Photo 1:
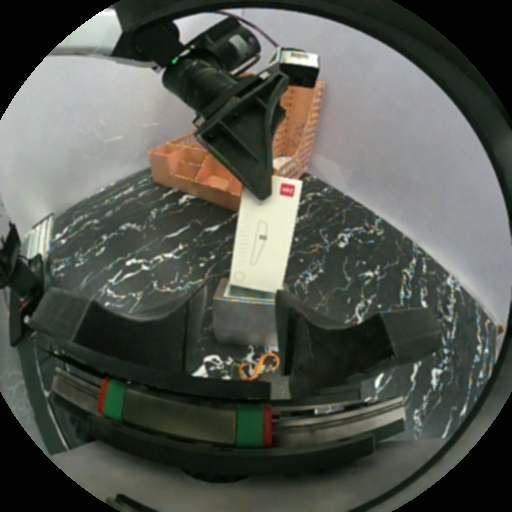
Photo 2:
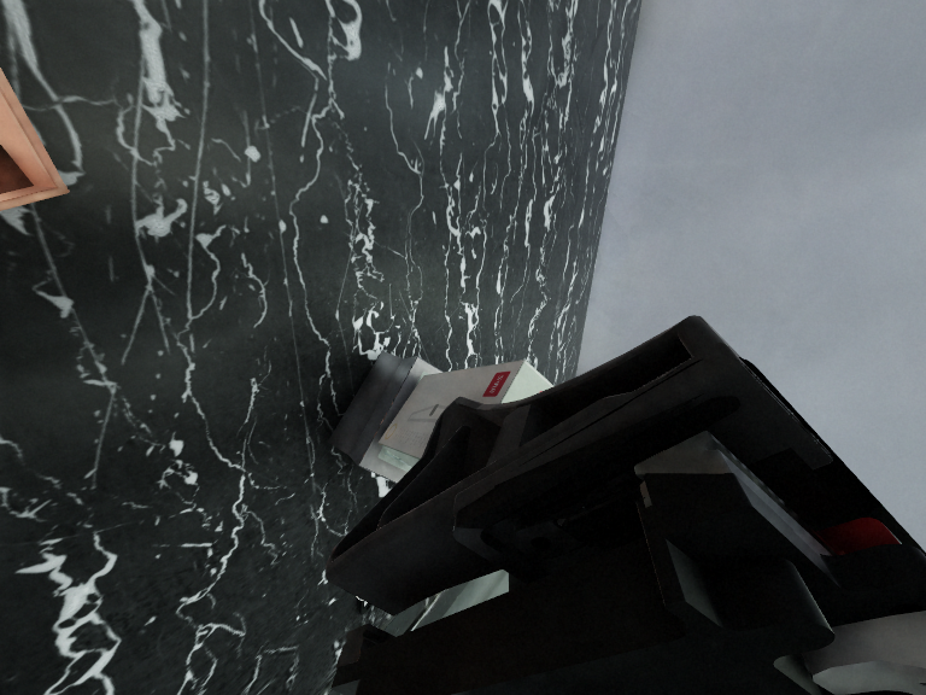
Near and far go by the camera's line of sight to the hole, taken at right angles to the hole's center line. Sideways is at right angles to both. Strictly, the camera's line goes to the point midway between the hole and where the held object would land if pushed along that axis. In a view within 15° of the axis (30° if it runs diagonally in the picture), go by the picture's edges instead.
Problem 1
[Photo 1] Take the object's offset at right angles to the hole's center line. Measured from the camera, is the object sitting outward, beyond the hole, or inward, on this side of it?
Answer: Outward
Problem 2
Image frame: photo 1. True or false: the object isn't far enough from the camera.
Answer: False
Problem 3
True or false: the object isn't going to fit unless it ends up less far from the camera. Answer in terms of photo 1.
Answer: True
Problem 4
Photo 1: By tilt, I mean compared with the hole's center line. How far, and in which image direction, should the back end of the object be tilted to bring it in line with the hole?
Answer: 3° to the left
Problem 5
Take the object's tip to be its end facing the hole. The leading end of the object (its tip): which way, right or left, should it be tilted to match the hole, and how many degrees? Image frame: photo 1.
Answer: Right, 3°
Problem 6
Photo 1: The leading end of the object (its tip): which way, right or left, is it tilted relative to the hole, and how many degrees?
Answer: Left, 3°
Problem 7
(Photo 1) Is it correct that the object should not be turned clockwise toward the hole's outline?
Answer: Yes
